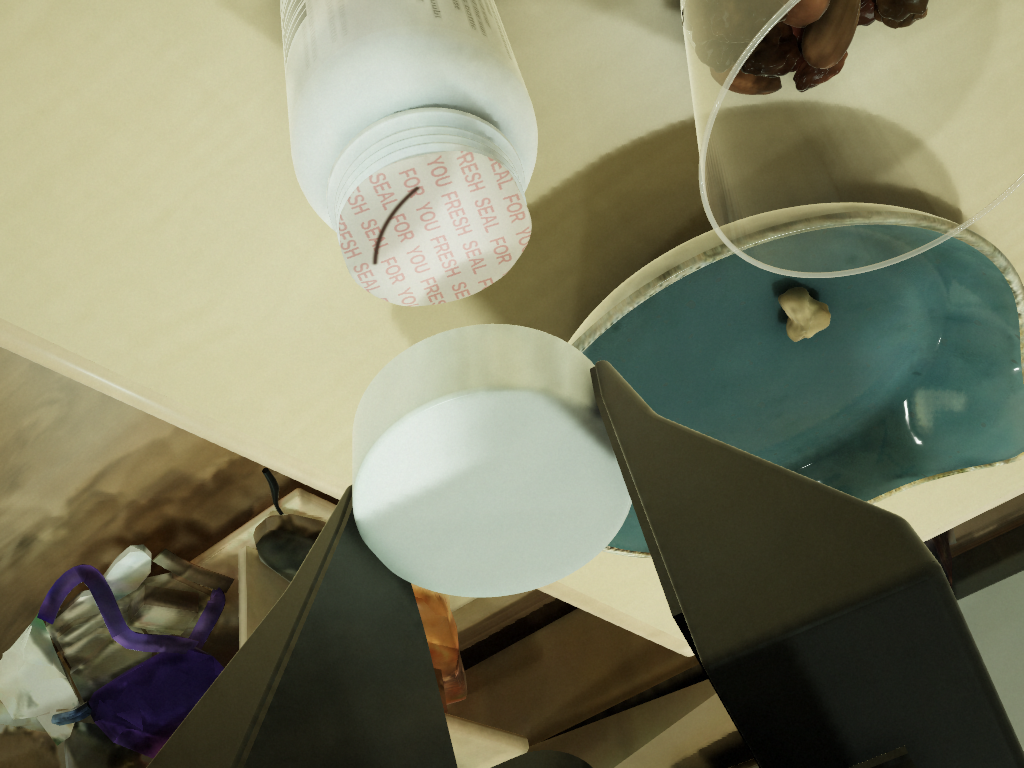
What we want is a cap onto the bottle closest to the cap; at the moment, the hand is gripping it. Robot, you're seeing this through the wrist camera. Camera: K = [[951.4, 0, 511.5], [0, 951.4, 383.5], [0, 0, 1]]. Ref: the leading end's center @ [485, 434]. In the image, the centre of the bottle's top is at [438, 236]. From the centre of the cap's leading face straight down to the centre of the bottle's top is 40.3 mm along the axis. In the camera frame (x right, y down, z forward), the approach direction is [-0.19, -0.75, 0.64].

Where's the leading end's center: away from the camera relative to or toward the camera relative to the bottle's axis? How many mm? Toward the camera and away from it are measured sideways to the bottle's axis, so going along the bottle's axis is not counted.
away, 9.9 mm
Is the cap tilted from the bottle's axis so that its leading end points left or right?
right
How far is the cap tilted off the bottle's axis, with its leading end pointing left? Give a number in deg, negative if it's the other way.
-2
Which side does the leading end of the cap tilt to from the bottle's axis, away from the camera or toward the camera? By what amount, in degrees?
away, 14°
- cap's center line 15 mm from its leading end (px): [495, 494]
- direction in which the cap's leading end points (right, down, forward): [-0.12, -0.58, 0.80]
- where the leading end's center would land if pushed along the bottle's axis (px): [449, 273]
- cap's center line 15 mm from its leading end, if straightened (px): [502, 507]
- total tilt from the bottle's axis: 14°
